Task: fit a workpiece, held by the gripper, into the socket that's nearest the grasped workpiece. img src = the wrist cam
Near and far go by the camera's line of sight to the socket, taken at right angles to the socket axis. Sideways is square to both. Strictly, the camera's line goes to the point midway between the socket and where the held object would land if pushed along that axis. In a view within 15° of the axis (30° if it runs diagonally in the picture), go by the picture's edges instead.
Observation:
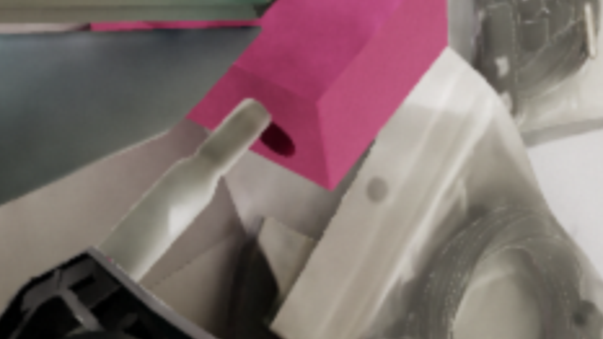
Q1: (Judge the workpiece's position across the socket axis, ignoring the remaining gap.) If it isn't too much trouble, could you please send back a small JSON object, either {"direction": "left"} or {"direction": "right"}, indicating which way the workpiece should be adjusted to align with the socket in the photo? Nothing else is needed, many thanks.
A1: {"direction": "right"}

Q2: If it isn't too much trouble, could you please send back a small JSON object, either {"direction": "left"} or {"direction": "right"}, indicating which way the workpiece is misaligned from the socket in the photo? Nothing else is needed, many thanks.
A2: {"direction": "left"}

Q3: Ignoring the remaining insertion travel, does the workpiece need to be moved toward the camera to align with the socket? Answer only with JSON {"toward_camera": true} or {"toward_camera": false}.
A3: {"toward_camera": false}

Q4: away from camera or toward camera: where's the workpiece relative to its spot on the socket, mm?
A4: toward camera, 9.1 mm

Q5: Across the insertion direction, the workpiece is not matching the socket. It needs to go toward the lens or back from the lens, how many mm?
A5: Back from the lens, 9.1 mm.
